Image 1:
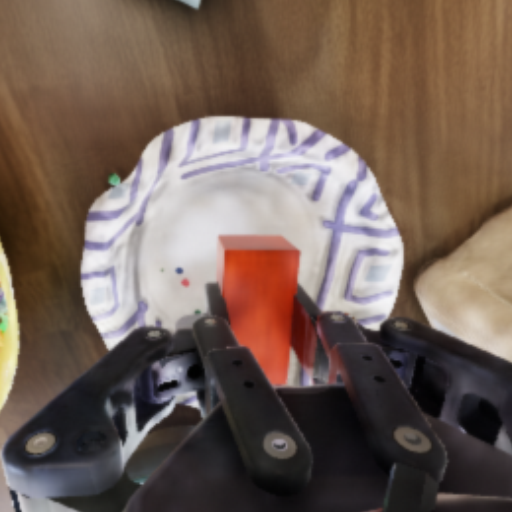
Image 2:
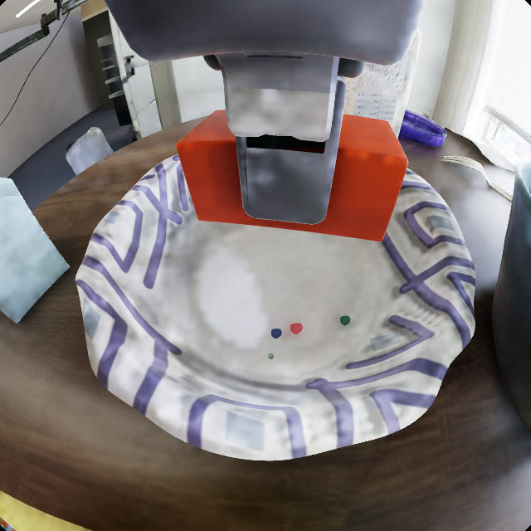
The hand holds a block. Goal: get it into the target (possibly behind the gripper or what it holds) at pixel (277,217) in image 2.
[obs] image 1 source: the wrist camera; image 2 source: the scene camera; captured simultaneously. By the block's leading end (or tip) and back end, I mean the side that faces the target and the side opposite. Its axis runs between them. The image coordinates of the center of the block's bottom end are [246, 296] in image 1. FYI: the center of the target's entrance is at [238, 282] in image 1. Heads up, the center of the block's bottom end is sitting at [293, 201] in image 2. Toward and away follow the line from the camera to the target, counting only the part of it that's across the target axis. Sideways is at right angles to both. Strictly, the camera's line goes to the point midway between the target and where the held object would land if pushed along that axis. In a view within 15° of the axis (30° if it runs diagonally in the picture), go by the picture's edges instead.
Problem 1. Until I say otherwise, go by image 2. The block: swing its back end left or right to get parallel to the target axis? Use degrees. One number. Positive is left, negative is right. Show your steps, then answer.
Leading end at [293, 201]
20 mm back along its center line: [293, 149]
If it were straight, that would be at [297, 149]
The difference has a component of 3.6 px left
At about 3.4 px/mm, that's 3.6 / 3.4 = 1.1 mm
Its back end leans asin(1.1 / 20) = 3° that way, so its leading end points right
So: -3

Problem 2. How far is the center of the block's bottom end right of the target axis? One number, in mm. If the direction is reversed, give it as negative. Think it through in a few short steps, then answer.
Leading end at [293, 201], target at [277, 217]
Gap along the axis ≈ 5.5 mm
Pushed straight in, it lands at [292, 214]
Its miss has a component of 14.4 px right
Scale that way ≈ 2.84 px/mm
Offset = 14.4 / 2.84 = 5.1 mm
So: 5.1

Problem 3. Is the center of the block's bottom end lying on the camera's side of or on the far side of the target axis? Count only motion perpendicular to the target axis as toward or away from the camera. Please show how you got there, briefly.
Image 2: leading end at [293, 201], target at [277, 217]
Image 1: leading end at [246, 296], target at [238, 282]
Let g be the gap along the axis, d the offset away from image 2's camera, and s the offset to the right in image 2
s ≈ 5.1 mm
In image 2 it looks 5.6 mm out along the axis: 0.76 g + 0.65 d - 0.02 s = 5.6
In image 1 it looks 0.8 mm across the axis (right is positive): 0.96 d - 0.3 s = 0.8
Solving: g = 5.4 mm, d = 2.4 mm
So: far side
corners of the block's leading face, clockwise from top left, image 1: [217, 234], [282, 234], [272, 352], [213, 352]
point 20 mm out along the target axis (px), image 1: [246, 300]
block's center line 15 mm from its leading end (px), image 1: [252, 309]
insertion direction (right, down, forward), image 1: [-0.06, -0.36, 0.93]
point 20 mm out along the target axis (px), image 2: [279, 167]
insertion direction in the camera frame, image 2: [0.01, 0.63, 0.78]
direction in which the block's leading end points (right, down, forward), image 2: [0.06, 0.62, 0.78]
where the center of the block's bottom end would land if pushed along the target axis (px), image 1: [244, 291]

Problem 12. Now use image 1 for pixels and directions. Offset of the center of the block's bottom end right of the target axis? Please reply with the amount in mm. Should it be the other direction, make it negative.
0.8

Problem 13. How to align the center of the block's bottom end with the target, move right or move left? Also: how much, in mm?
0.8 mm left
